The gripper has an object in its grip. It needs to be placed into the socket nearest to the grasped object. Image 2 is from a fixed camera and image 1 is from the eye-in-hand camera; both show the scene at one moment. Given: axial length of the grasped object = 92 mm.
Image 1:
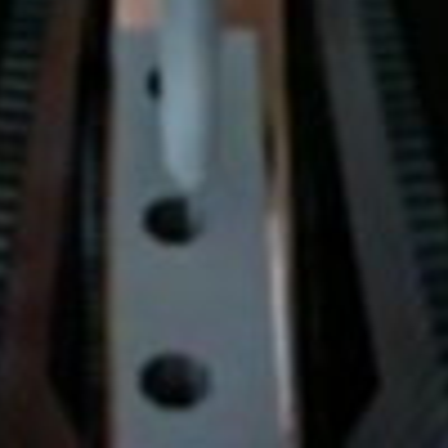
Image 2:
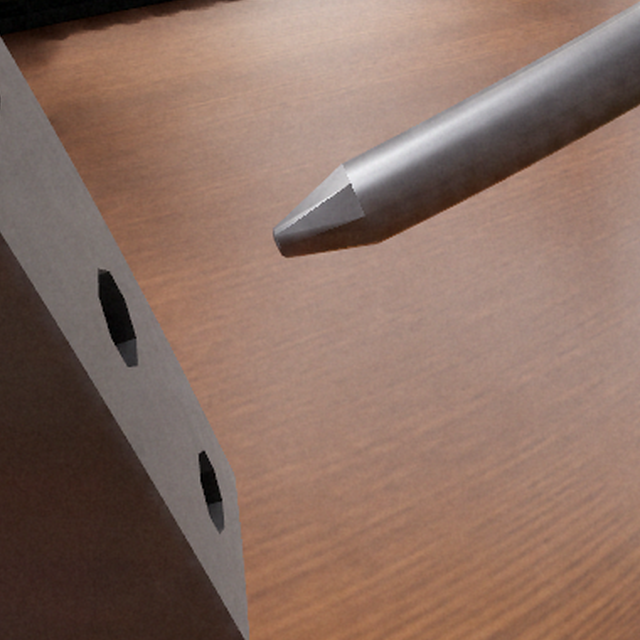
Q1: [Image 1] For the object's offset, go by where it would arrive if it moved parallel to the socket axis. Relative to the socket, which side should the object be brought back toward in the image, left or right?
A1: Left

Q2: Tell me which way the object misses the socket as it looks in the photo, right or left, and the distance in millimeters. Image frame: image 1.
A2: Right, 2.3 millimeters

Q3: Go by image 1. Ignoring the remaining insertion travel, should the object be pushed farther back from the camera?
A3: Yes.

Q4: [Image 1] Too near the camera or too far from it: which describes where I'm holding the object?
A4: Too near the camera.

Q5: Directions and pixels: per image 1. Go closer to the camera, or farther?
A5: Farther.

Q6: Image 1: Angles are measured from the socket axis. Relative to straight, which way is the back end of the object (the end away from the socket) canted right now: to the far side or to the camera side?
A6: Camera side
